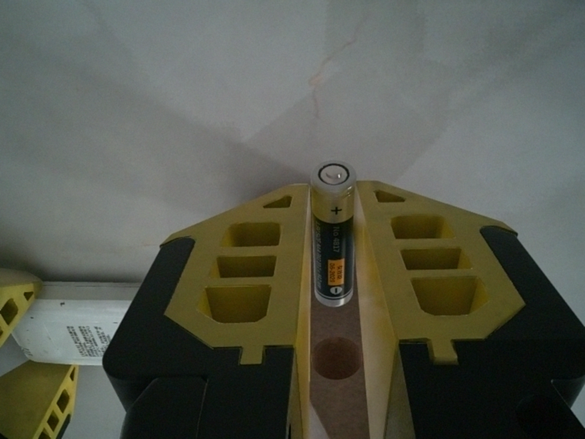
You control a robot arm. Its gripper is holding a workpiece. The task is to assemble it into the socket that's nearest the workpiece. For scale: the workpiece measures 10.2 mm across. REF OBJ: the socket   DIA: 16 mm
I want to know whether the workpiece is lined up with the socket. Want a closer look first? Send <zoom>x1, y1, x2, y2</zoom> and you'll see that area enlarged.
<zoom>170, 119, 490, 439</zoom>
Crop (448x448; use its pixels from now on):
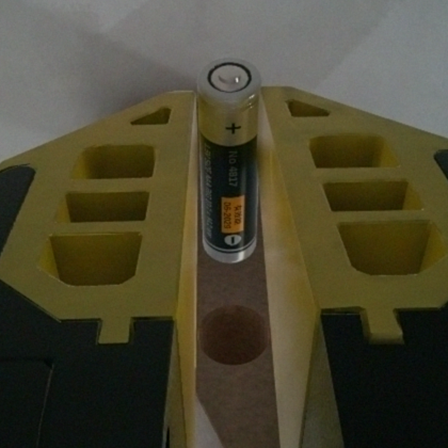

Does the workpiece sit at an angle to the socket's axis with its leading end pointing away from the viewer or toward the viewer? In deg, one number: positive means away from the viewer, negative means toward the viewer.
5
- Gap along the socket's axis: 34.1 mm
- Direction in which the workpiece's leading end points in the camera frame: [0.05, 0.68, 0.73]
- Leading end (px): [229, 243]
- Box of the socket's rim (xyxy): [197, 305, 269, 365]

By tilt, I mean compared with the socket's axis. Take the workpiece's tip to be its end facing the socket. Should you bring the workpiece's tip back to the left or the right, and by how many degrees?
The right, 2°

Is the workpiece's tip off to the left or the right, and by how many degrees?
The left, 2°
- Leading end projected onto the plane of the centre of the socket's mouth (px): [234, 346]
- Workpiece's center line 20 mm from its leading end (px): [229, 175]
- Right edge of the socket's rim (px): [269, 333]

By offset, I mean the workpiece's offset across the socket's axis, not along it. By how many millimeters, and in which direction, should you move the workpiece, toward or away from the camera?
3.2 mm away from the camera

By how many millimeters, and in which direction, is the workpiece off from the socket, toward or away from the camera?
3.2 mm toward the camera
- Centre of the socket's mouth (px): [233, 334]
